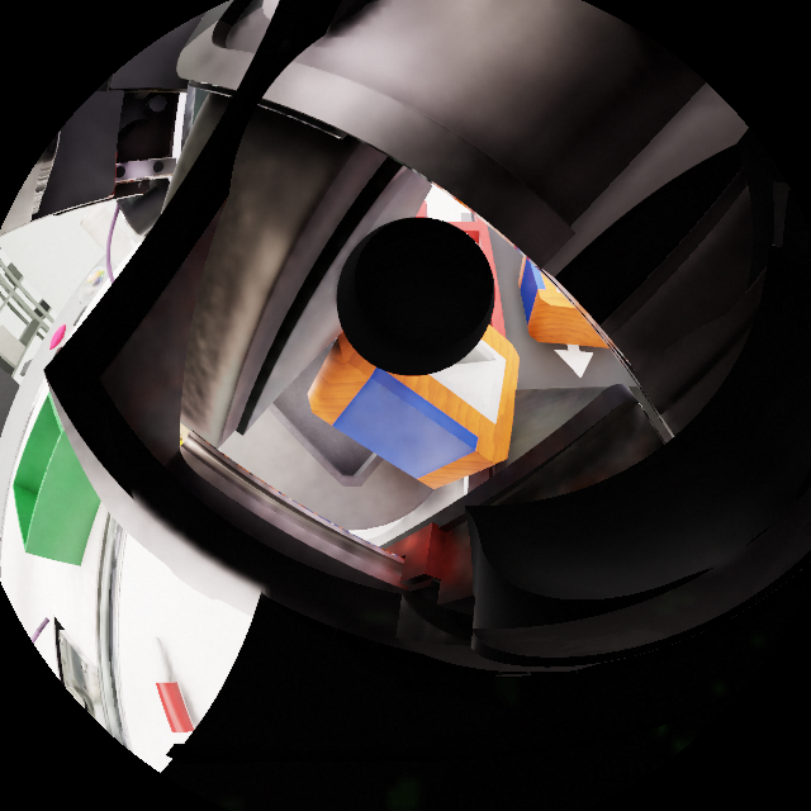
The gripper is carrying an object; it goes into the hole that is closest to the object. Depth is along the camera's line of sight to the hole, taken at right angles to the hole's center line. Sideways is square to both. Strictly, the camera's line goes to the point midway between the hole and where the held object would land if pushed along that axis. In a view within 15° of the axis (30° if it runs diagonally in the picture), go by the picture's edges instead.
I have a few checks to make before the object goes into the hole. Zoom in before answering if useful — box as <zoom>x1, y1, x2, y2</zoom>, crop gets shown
<zoom>150, 230, 510, 590</zoom>
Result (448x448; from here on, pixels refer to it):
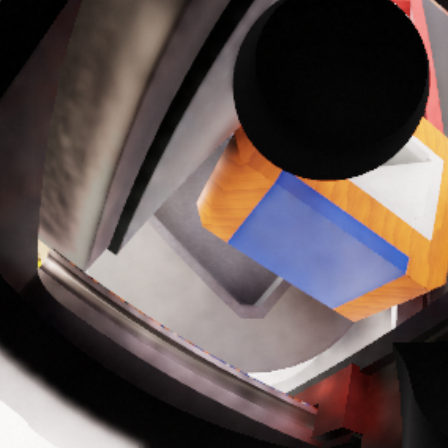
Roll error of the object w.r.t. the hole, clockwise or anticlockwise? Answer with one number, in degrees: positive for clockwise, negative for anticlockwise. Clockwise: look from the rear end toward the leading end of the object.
-14
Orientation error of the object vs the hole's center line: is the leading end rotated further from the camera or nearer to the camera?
Further
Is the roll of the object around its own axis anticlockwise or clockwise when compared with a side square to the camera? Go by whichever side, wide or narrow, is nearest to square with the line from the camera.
Anticlockwise
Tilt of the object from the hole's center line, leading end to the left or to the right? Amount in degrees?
0°
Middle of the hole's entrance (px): [241, 197]
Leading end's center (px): [317, 201]
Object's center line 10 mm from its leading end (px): [333, 186]
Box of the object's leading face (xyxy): [187, 99, 404, 329]
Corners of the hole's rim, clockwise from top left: [121, 178], [237, 110], [339, 213], [251, 316]
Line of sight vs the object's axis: 43°
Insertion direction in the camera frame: [-0.53, 0.46, 0.72]
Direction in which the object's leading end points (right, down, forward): [-0.50, 0.43, 0.75]
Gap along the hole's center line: 2.43 cm
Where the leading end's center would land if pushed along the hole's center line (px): [283, 233]
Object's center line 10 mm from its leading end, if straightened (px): [334, 186]
